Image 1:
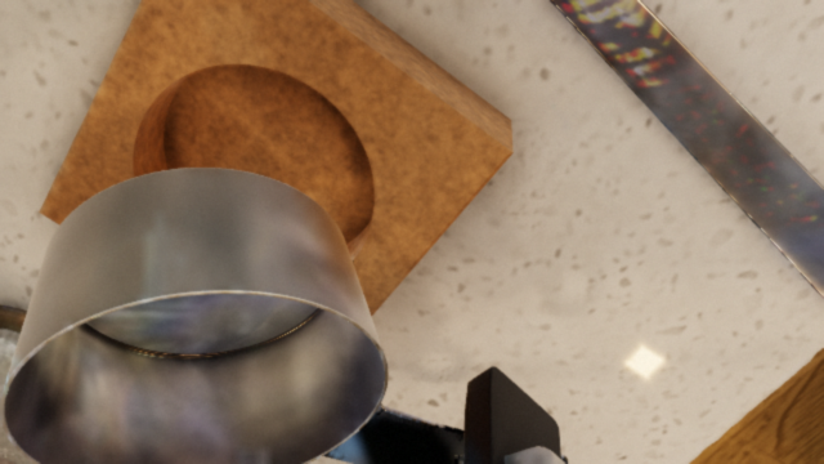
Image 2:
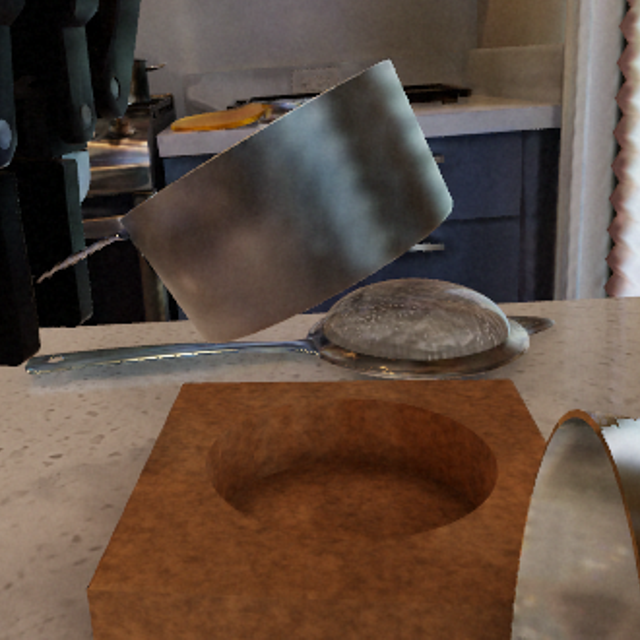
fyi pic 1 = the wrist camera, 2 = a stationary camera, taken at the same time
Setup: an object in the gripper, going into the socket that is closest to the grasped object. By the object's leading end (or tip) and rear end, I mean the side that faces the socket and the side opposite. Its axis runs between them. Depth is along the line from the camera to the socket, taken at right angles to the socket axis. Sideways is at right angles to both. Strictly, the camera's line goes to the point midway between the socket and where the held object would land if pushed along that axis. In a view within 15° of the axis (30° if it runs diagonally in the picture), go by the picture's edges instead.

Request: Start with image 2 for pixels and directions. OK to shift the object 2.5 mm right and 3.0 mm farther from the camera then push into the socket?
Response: No. Swing the object's rear end 27° right and 5° closer to the camera, pivoting on its leading end. Then make that move, and guide it straight in.
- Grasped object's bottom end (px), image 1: (205, 273)
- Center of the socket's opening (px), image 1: (253, 188)
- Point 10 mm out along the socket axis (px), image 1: (239, 207)
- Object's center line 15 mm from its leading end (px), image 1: (207, 342)
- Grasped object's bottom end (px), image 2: (325, 274)
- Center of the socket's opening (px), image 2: (345, 457)
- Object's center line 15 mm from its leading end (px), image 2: (285, 203)
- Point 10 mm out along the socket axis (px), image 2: (344, 411)
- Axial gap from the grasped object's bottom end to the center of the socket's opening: 39.2 mm
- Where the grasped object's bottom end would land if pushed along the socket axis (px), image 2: (333, 464)
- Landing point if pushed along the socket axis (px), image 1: (269, 185)
